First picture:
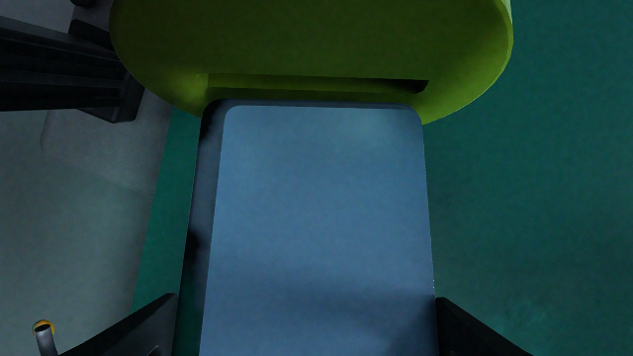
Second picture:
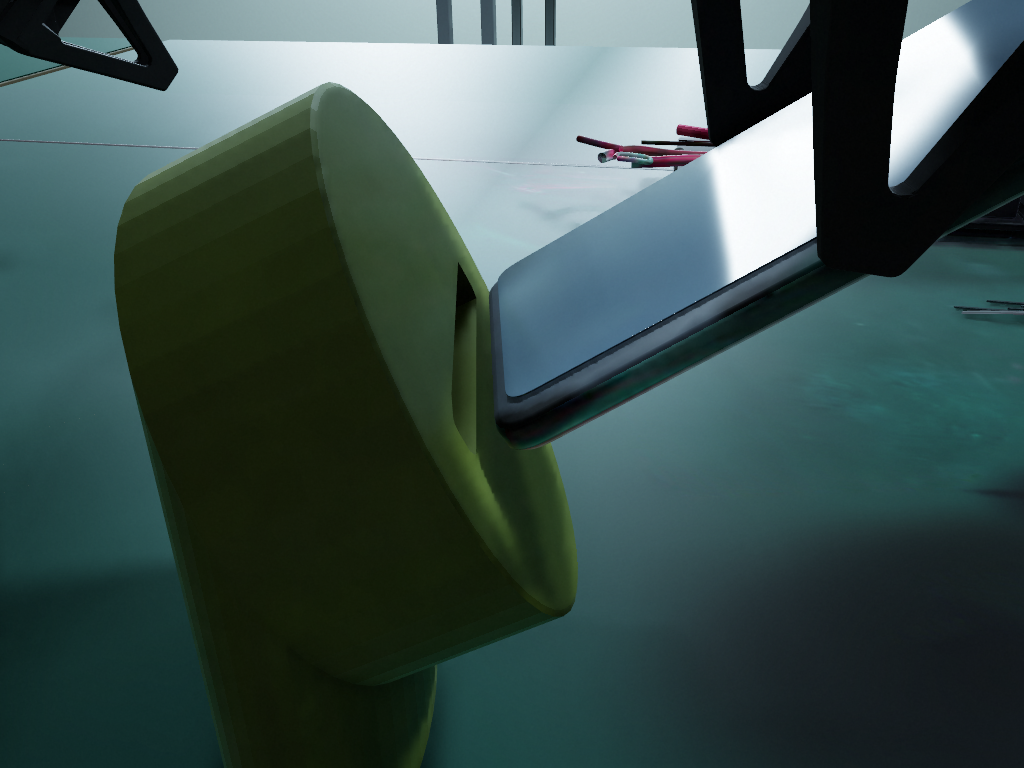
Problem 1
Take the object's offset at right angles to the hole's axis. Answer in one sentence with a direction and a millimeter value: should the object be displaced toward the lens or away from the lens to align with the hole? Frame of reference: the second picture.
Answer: It should be displaced 2.9 mm toward the lens.
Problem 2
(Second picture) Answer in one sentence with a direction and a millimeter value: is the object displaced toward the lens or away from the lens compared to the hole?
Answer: It is displaced 2.9 mm away from the lens.
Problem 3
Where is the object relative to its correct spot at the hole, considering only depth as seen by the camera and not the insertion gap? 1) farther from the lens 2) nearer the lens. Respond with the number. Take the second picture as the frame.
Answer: 1
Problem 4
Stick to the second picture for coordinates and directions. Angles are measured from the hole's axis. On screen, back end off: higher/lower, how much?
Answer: Higher, 5°
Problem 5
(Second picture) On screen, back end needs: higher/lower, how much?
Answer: Lower, 5°
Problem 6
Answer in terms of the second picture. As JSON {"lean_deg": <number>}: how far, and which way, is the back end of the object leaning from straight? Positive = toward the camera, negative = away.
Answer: {"lean_deg": 2}
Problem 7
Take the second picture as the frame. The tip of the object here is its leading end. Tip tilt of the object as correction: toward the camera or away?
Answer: As correction, the tip should be tilted 2° toward the camera.
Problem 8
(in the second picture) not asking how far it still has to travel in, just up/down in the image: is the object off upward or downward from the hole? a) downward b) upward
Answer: a
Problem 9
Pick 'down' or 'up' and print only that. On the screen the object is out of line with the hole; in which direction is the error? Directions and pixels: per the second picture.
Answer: down
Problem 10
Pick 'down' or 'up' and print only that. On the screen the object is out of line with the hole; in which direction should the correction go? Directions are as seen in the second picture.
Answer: up
